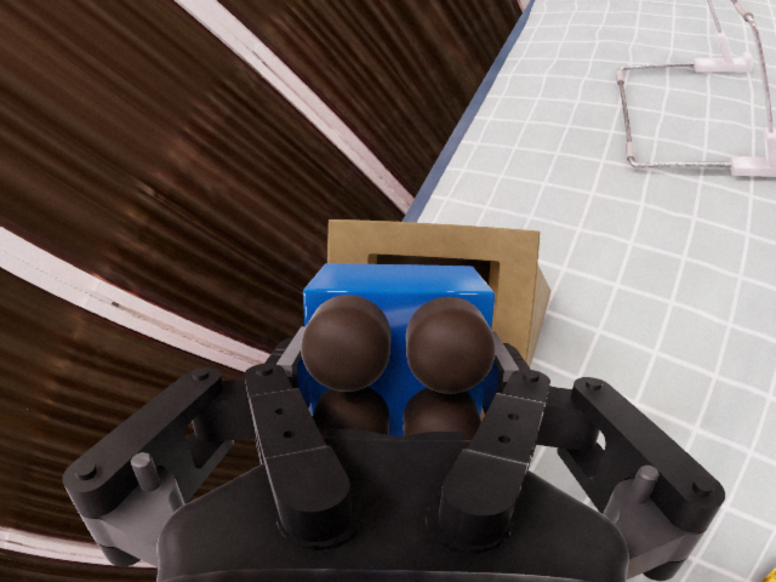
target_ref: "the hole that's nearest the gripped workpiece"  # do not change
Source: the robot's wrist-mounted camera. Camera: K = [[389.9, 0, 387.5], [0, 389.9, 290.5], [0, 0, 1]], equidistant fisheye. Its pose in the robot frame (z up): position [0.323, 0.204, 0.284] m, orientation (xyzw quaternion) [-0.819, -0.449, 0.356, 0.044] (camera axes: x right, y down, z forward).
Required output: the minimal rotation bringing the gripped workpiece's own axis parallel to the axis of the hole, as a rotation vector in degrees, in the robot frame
[0, -8, 0]
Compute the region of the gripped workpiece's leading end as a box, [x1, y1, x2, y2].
[323, 263, 474, 396]
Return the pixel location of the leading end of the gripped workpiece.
(397, 334)
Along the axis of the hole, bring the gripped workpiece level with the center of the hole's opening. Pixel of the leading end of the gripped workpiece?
(401, 321)
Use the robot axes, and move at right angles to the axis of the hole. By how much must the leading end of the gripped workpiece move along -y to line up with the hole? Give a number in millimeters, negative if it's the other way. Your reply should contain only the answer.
-11
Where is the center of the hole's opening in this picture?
(430, 322)
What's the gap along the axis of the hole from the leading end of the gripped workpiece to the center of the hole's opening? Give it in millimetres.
Unclear when looking along the axis: roughly 17 to 37 mm. A look from the side would help.
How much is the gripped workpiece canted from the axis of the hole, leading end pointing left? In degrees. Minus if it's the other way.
5
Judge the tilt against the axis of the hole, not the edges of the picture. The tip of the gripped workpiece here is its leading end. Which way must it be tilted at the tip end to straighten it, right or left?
right
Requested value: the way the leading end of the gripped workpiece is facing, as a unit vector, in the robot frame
[-0.78, -0.05, -0.62]
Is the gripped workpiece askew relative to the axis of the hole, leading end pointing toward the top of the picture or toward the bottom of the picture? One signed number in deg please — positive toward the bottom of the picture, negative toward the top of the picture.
-6
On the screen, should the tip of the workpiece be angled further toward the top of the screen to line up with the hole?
No
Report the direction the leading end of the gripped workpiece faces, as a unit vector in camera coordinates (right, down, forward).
[0.03, -0.28, 0.96]
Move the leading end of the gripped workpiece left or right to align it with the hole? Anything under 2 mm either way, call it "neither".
Right
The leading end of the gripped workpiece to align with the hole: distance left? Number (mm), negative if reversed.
-14
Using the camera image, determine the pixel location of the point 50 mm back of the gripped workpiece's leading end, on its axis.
(397, 396)
